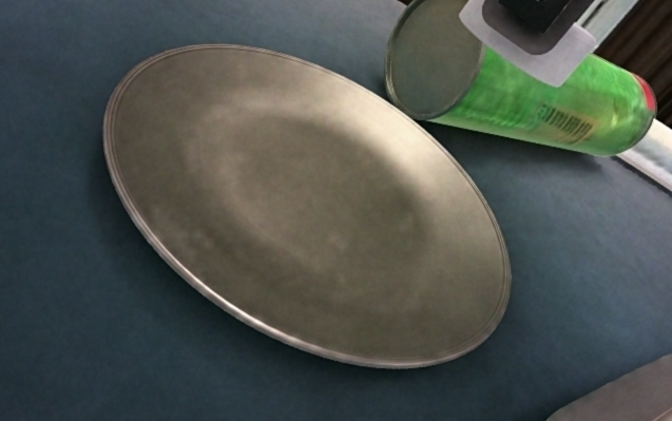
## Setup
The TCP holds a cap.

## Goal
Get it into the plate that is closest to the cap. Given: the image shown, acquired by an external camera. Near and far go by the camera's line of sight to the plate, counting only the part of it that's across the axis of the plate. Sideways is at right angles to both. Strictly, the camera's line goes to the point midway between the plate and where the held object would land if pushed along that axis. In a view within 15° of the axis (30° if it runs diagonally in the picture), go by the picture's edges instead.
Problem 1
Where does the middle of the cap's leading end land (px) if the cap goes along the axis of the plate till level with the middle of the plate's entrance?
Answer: (422, 163)
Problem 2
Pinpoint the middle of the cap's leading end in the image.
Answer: (509, 49)
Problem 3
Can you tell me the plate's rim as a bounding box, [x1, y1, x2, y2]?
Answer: [116, 47, 506, 354]
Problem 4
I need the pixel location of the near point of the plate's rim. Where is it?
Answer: (221, 290)
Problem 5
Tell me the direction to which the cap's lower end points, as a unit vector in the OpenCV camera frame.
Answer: [-0.48, 0.71, 0.52]
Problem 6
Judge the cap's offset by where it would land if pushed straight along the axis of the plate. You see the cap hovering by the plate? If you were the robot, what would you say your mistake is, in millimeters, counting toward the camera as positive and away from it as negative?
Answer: -34.0 mm
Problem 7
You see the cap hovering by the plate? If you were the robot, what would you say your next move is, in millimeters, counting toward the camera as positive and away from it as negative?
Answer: +34.0 mm
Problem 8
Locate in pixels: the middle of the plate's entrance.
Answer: (339, 162)
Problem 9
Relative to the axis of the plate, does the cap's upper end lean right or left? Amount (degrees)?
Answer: Right, 1°
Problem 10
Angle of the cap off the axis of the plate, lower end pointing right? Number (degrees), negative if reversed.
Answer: -1
